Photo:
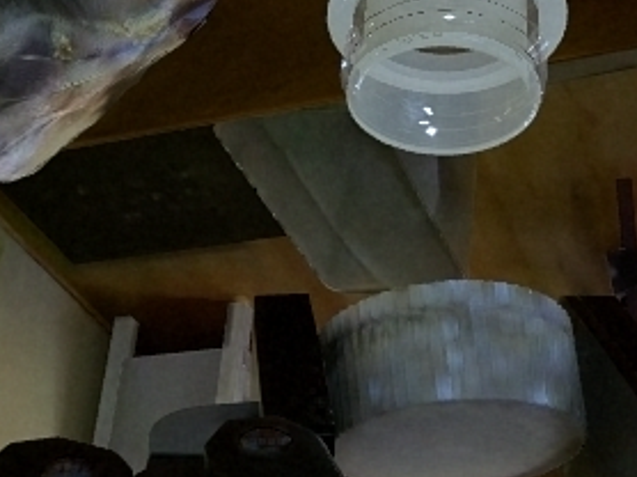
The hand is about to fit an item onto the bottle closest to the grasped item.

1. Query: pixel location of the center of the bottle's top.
(441, 101)
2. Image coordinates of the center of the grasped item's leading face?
(440, 337)
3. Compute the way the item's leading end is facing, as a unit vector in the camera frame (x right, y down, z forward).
[0.00, -0.85, 0.52]
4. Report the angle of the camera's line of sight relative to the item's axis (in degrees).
64
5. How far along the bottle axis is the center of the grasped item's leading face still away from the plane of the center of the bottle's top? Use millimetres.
33.0 mm
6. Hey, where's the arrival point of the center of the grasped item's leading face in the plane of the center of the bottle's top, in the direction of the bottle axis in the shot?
(448, 119)
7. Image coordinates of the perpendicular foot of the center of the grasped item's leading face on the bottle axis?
(432, 322)
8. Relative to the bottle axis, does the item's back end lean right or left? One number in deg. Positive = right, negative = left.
9
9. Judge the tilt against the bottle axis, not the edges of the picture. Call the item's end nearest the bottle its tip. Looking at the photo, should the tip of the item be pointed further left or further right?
It should be pointed further right.
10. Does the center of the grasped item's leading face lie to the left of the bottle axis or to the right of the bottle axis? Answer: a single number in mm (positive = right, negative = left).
1.0
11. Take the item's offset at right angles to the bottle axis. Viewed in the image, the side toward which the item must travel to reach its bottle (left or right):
Left
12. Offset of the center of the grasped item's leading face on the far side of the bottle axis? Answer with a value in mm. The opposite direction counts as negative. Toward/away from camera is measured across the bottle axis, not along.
3.9
